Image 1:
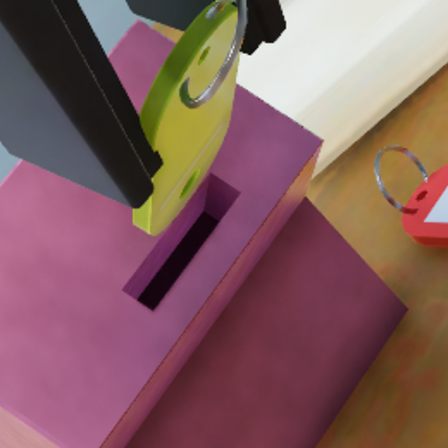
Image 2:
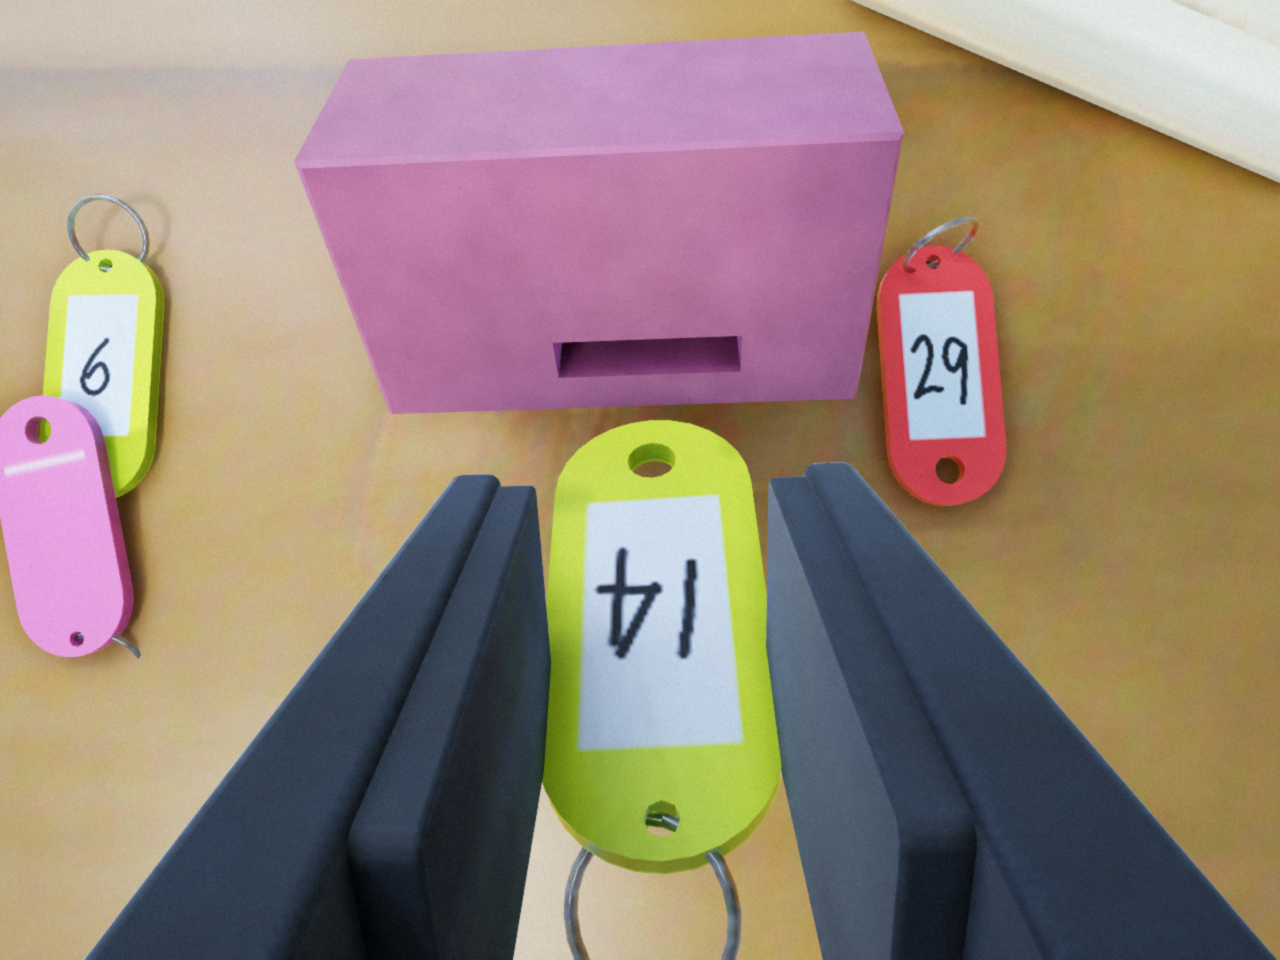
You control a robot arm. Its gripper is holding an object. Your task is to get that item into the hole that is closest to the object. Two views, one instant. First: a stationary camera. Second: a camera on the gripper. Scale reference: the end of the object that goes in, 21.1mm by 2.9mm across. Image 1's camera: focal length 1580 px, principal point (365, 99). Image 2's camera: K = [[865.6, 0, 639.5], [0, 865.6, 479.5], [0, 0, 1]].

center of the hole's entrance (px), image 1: (182, 240)
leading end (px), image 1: (179, 196)
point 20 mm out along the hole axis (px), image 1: (189, 194)
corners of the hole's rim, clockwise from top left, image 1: (210, 172), (241, 192), (153, 311), (121, 290)
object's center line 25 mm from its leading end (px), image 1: (186, 124)
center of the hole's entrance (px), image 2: (647, 357)
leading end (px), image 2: (651, 429)
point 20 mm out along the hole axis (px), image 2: (647, 471)
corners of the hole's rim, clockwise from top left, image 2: (552, 342), (742, 335), (740, 371), (558, 377)
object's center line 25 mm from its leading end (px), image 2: (656, 606)
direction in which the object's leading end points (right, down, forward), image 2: [-0.01, -0.73, 0.69]
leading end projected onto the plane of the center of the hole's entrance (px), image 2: (651, 345)
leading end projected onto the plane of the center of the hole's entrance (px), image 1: (174, 230)

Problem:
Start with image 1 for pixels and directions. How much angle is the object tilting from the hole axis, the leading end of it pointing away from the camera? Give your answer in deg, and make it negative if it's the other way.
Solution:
-2

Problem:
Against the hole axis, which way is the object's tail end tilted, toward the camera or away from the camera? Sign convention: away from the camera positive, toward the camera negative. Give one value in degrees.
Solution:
2

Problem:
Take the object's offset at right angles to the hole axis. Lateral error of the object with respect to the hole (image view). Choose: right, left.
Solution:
Left

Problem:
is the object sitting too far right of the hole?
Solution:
no

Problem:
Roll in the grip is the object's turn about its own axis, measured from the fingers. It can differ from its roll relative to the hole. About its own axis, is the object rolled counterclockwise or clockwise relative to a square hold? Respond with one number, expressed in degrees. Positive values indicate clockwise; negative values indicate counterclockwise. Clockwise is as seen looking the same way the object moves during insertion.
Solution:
-3

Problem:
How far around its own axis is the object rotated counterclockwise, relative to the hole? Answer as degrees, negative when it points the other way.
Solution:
2

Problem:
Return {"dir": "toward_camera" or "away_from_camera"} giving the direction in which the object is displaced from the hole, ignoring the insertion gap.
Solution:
{"dir": "away_from_camera"}

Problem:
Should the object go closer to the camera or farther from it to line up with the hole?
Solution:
Closer
